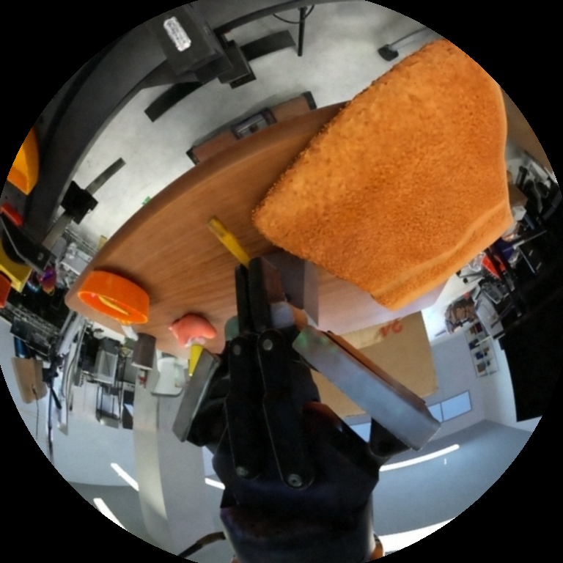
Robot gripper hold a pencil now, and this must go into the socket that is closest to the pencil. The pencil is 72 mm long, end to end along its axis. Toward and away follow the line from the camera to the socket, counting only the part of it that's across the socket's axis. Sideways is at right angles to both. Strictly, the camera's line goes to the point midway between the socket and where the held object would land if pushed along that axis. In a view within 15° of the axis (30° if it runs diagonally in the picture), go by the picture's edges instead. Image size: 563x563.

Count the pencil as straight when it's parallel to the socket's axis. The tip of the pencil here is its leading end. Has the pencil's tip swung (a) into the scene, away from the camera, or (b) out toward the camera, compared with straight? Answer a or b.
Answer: b
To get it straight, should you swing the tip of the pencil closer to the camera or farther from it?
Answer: farther
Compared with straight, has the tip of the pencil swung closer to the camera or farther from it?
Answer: closer
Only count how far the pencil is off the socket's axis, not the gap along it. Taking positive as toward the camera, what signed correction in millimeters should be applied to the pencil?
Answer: -3.0 mm
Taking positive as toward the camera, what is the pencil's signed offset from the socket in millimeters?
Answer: +3.0 mm
